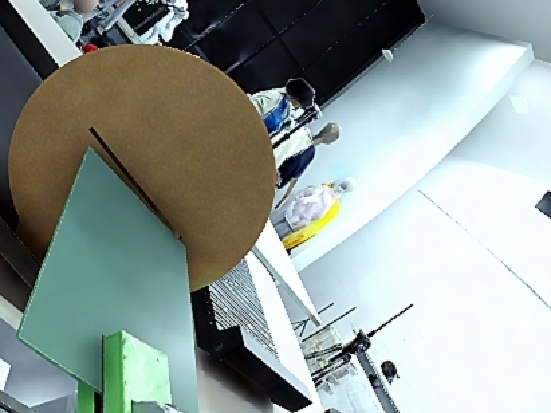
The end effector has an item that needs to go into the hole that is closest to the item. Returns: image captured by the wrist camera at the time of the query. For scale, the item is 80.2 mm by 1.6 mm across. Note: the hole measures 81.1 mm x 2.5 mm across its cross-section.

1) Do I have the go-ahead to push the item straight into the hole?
No. Swing the item's back end 7° left and 8° to the near side, pivoting on its leading end. Shift the item 4 mm left and 5 mm to the near side. Then push it straight in.
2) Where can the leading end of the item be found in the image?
(139, 200)
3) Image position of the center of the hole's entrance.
(136, 185)
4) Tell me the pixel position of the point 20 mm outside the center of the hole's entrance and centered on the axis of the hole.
(131, 199)
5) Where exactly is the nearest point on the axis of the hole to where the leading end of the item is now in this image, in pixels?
(134, 190)
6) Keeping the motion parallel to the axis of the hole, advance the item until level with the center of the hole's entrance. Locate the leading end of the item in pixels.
(141, 195)
